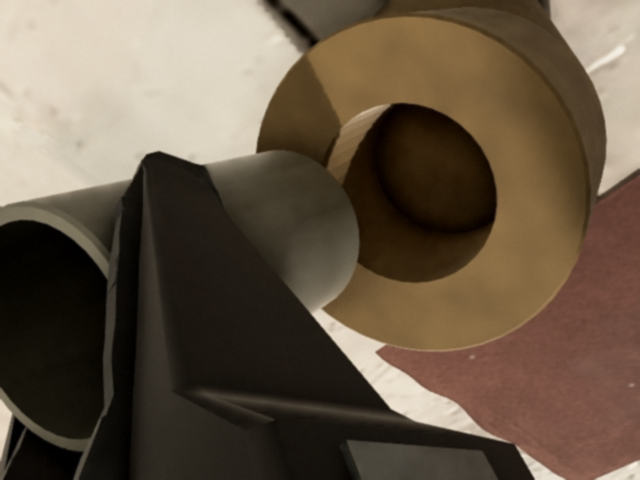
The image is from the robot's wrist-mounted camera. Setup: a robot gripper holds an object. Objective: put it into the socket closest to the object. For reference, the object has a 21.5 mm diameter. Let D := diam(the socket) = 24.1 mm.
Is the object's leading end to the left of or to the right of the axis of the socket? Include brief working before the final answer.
Leading end at x=285, y=232, socket at x=402, y=196
Gap along the axis ≈ 7.6 mm
Pushed straight in, it lands at x=311, y=215
Its miss has a component of 91.8 px to the left
Scale that way ≈ 6.9 px/mm
Offset = 91.8 / 6.9 = 13.3 mm
Final answer: left

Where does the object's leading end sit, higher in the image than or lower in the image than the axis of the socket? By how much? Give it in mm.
lower, 4.5 mm

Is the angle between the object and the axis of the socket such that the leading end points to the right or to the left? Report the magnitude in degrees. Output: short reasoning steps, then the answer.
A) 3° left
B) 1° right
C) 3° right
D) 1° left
Leading end at x=285, y=232
30 mm back along its center line: x=117, y=302
If it were straight, that would be at x=131, y=333
The difference has a component of 12.2 px to the left
At about 8.78 px/mm, that's 12.2 / 8.78 = 1.4 mm
Its tail end leans asin(1.4 / 30) = 3° that way, so its leading end points to the right
Final answer: C

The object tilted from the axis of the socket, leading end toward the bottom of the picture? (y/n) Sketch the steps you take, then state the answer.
Leading end at x=285, y=232
30 mm back along its center line: x=117, y=302
If it were straight, that would be at x=131, y=333
The difference has a component of 27.5 px toward the top of the picture
At about 9.75 px/mm, that's 27.5 / 9.75 = 2.8 mm
Its tail end leans asin(2.8 / 30) = 5° that way, so its leading end points toward the bottom of the picture
Final answer: yes

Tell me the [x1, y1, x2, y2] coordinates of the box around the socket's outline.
[319, 102, 496, 282]

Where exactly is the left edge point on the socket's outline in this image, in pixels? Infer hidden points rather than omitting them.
x=319, y=185

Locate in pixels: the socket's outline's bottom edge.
x=398, y=281

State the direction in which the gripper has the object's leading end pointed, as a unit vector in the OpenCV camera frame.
[0.47, -0.22, 0.85]

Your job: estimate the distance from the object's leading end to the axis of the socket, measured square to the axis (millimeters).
14.1 mm
